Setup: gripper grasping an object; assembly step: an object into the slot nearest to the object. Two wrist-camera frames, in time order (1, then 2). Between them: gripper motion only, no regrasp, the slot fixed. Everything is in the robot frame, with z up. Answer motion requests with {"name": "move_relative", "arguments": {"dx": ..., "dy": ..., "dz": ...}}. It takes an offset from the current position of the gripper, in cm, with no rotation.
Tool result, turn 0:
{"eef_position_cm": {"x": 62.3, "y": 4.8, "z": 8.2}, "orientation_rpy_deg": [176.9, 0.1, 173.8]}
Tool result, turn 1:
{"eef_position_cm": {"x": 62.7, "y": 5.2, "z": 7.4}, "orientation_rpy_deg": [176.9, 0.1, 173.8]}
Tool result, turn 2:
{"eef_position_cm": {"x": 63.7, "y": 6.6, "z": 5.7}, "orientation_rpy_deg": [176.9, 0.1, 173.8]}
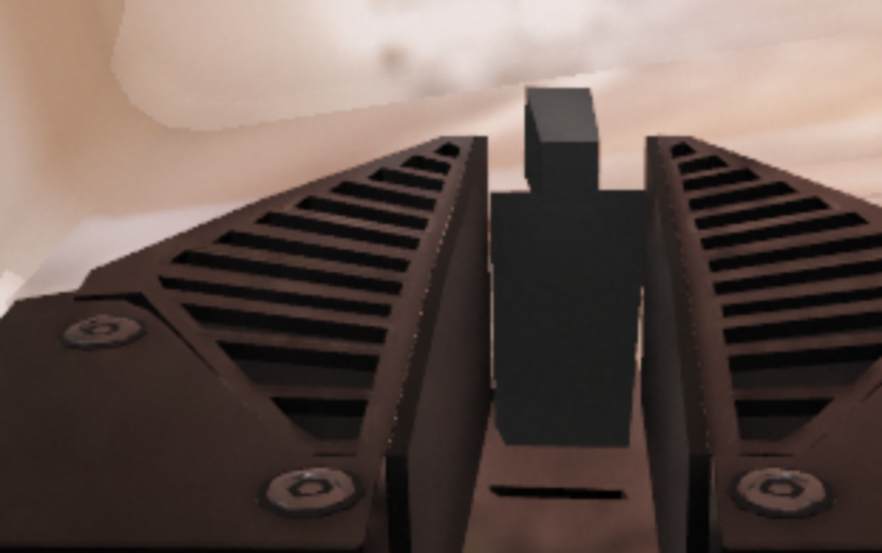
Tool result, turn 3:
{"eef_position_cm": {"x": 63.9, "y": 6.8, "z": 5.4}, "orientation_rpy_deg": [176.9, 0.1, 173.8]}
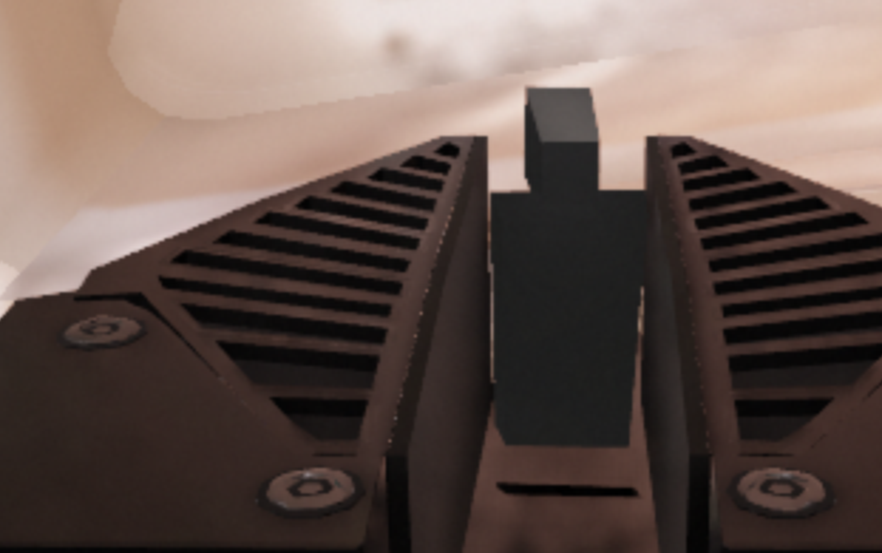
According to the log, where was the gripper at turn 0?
{"x": 62.3, "y": 4.8, "z": 8.2}
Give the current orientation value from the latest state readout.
[176.9, 0.1, 173.8]
